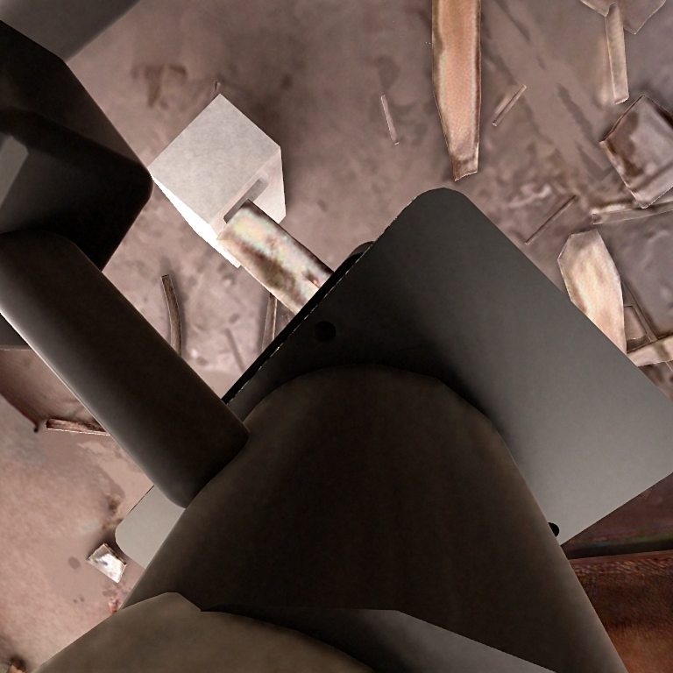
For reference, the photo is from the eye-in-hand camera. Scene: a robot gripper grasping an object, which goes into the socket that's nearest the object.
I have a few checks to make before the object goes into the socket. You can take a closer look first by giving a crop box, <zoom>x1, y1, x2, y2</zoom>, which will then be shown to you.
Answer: <zoom>140, 120, 370, 350</zoom>
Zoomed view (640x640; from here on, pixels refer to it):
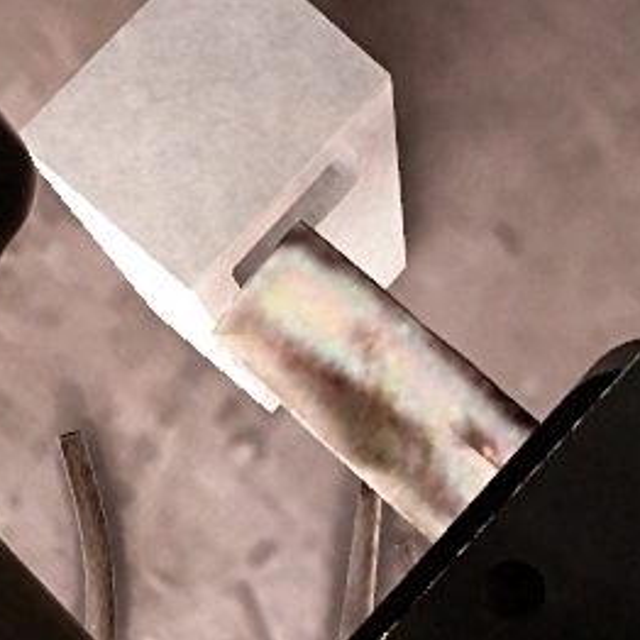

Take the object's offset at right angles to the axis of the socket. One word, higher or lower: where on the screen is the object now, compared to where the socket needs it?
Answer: lower

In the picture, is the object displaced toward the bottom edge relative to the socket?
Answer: Yes

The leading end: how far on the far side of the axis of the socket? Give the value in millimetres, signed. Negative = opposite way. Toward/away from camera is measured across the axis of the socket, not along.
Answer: -11.3

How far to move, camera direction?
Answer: 11.3 mm away from the camera.

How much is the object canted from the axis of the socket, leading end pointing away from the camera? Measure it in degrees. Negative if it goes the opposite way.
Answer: -3

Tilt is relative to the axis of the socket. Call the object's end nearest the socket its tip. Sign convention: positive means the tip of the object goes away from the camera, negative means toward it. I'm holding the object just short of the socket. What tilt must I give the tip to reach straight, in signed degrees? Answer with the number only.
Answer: 3
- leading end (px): (254, 278)
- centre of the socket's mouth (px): (298, 223)
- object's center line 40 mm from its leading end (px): (465, 460)
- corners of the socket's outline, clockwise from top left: (353, 138), (360, 180), (246, 301), (229, 270)
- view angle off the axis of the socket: 71°
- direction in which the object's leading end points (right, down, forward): [-0.76, -0.65, -0.09]
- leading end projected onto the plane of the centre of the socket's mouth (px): (233, 259)
